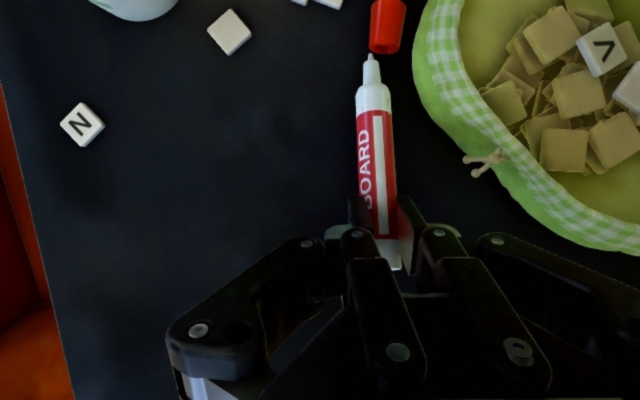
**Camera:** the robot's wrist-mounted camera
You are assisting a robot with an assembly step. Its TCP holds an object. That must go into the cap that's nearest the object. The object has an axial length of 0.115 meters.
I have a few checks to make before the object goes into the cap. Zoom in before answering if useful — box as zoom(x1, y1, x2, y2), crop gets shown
zoom(330, 0, 430, 100)
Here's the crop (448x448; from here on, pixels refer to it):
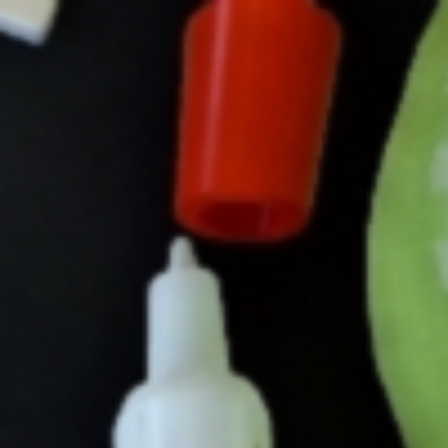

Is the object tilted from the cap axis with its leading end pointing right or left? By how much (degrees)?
left, 9°

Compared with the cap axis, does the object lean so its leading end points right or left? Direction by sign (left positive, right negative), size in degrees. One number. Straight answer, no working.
+9

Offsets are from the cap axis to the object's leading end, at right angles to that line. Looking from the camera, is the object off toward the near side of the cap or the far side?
Near side

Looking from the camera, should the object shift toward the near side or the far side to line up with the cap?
Far side

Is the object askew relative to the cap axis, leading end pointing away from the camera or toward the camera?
away
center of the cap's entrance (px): (241, 218)
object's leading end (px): (181, 241)
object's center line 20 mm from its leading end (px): (189, 389)
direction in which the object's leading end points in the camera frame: [-0.01, -0.97, 0.24]
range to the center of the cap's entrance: 21.3 cm
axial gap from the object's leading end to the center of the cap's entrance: 5 mm
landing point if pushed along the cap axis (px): (185, 203)
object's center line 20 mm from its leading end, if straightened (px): (161, 408)
